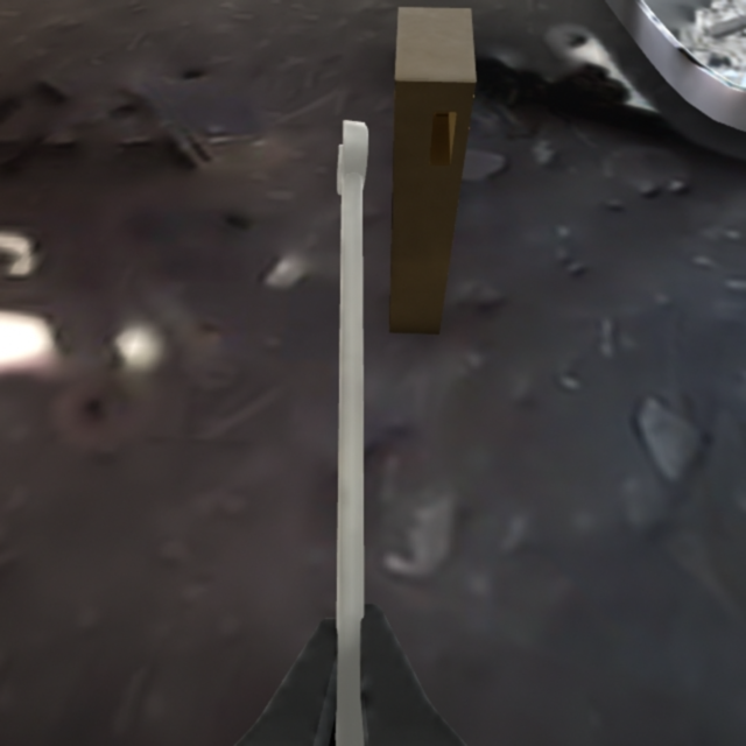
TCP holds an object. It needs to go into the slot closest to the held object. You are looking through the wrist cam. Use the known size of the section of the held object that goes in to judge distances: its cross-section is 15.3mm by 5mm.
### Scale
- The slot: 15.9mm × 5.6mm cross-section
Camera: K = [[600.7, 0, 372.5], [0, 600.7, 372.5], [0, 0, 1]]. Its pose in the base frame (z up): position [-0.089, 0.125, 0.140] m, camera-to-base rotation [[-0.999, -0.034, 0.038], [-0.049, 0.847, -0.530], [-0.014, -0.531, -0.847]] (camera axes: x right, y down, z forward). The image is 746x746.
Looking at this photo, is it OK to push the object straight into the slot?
Not yet. Tilt the object's tail end 3° to the left and 10° toward the viewer, pivoting on its leading end. Turn it 11° anticlockwise, as seen from its tail end. Shift the object 22 mm to the right and 12 mm away from the viewer. Then guide it straight in.
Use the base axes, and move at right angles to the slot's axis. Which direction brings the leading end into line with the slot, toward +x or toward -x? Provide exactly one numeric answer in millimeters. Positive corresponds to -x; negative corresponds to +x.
22
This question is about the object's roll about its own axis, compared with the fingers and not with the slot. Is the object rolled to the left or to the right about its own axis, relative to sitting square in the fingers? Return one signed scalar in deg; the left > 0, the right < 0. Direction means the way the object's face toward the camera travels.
-10
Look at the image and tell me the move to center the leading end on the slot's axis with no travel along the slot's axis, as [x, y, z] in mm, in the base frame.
[-21.7, 0.0, -11.7]
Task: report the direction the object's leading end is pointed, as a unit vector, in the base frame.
[0.06, -0.98, 0.18]
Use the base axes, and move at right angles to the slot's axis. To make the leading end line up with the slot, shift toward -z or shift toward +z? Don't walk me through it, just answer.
-z
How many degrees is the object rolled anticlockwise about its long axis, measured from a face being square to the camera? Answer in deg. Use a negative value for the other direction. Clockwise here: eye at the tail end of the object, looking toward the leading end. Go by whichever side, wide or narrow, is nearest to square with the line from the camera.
-8
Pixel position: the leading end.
[352, 133]
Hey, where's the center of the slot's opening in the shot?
[442, 139]
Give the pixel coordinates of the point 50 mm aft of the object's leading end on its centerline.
[351, 331]
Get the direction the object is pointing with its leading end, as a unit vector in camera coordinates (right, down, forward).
[-0.01, -0.93, 0.37]
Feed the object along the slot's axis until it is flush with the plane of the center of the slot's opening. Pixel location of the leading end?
[356, 96]
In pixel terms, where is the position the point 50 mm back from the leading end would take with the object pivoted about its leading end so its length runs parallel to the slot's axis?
[333, 306]
